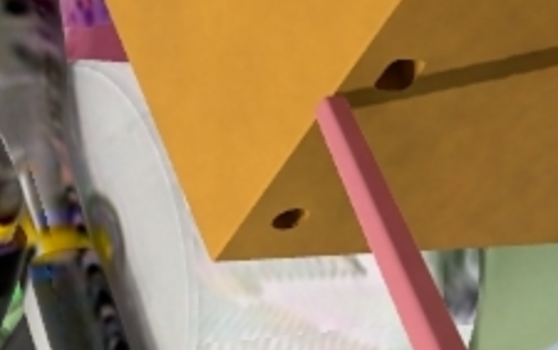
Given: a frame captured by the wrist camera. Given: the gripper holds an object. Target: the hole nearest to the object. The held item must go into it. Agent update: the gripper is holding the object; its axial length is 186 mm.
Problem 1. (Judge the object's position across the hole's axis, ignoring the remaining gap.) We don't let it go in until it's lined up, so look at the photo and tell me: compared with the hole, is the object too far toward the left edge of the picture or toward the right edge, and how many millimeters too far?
Toward the left edge, 8.0 mm
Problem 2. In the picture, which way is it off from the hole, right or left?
left
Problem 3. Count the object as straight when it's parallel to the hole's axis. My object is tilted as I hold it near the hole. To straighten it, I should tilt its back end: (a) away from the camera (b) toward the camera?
a
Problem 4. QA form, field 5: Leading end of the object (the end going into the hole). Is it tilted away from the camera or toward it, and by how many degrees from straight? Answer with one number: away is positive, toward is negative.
6°
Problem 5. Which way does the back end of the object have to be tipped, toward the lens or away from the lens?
Away from the lens
